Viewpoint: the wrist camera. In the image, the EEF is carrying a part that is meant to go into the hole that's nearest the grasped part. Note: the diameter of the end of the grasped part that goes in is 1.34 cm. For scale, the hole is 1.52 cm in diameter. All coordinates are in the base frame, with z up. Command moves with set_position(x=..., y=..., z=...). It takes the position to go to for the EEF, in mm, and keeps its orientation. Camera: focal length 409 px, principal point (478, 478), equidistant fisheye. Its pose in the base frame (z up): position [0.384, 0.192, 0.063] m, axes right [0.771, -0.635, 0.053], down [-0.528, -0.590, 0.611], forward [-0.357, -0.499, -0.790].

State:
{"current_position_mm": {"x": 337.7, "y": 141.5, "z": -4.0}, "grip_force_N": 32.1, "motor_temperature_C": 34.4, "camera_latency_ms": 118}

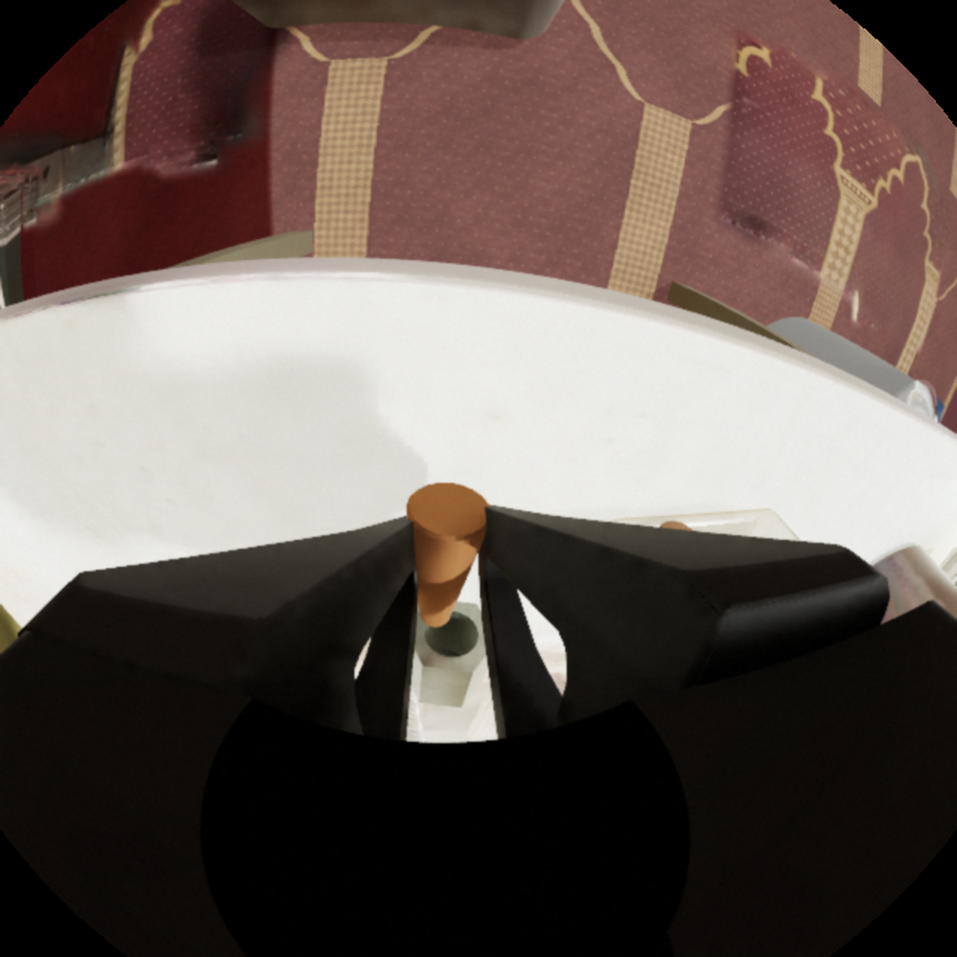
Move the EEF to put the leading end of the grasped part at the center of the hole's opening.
set_position(x=336.4, y=133.5, z=-3.0)
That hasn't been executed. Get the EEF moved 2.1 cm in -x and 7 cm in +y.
set_position(x=316.7, y=211.5, z=-4.0)
